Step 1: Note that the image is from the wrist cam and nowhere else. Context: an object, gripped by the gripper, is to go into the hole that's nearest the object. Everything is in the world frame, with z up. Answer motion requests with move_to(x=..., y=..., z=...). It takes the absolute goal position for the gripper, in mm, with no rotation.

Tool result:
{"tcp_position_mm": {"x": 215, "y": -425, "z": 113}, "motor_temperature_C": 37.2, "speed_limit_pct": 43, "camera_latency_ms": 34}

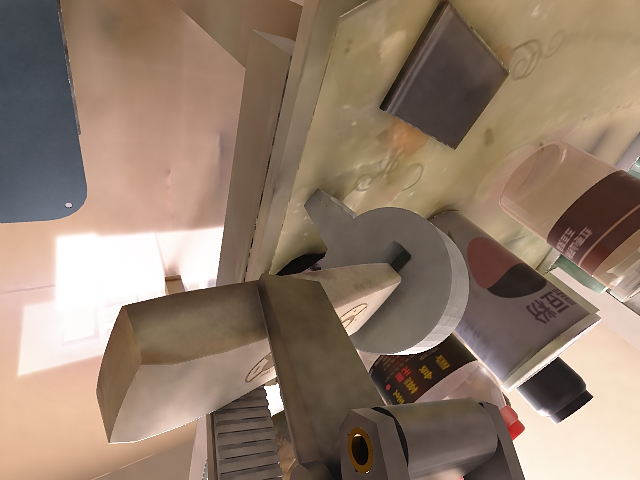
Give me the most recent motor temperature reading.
37.2 C
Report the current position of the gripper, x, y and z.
{"x": 215, "y": -425, "z": 113}
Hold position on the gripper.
move_to(x=215, y=-425, z=113)
